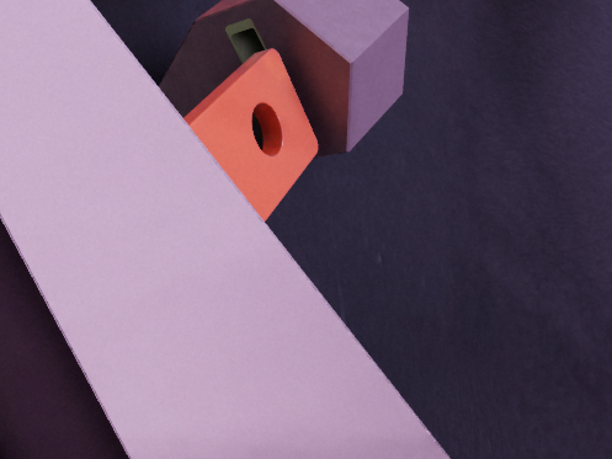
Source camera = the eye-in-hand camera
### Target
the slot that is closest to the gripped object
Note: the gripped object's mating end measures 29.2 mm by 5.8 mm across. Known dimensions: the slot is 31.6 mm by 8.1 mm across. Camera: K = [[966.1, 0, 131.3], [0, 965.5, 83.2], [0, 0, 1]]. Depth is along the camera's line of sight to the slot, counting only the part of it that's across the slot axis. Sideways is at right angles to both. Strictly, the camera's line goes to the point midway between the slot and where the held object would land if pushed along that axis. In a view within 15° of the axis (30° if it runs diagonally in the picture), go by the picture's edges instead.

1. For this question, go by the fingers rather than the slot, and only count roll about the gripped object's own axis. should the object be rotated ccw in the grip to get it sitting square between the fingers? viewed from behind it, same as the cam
yes
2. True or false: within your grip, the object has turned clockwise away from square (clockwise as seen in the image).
True
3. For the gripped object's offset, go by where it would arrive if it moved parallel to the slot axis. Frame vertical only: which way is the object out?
Toward the bottom
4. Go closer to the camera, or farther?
Farther.
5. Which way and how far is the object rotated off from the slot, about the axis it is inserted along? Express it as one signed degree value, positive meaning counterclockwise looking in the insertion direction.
-3°
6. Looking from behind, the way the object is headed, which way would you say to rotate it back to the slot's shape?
Counterclockwise.
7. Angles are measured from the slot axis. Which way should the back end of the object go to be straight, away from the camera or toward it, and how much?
Away from the camera, 8 degrees.
